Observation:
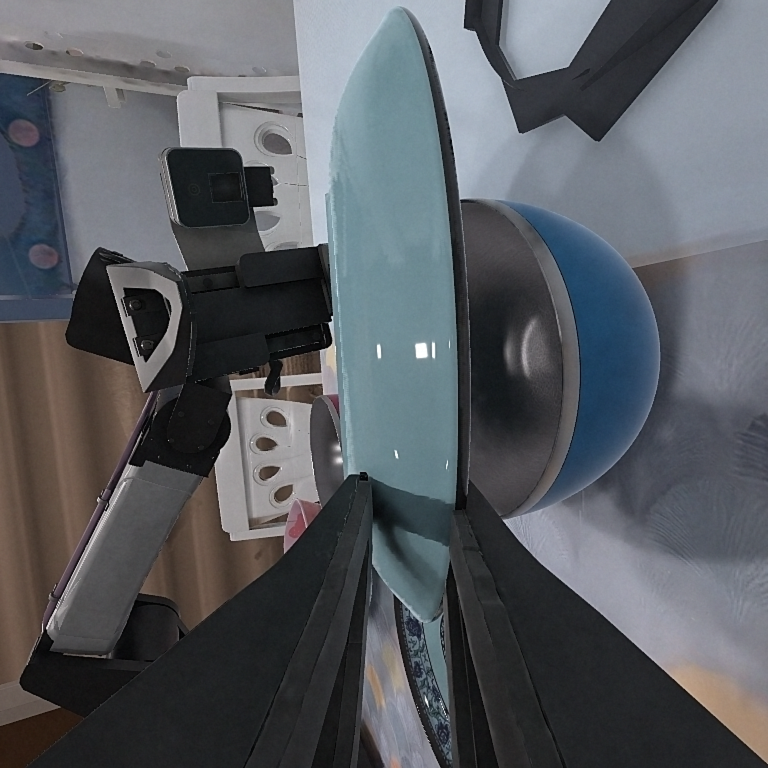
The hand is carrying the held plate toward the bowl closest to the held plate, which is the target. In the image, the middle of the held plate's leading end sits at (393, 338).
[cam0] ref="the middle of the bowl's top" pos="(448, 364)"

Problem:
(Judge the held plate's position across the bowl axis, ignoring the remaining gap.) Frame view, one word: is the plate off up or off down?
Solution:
up
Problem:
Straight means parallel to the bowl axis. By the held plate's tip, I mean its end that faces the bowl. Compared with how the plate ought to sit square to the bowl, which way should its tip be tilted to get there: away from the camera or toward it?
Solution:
Away from the camera
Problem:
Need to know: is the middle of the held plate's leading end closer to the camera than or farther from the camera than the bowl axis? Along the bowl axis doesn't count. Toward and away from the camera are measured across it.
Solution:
Closer
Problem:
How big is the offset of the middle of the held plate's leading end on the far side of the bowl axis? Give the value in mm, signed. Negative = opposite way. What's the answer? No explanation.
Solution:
-6.4
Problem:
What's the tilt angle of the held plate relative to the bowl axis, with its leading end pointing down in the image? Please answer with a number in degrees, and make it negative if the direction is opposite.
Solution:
0.9
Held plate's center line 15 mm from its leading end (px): (352, 340)
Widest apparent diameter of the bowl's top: 325 px
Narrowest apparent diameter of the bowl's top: 175 px
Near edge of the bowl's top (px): (565, 362)
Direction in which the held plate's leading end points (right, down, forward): [0.99, -0.07, 0.11]
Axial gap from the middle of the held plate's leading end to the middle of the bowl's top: 25.3 mm
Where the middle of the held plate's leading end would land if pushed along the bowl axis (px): (454, 334)
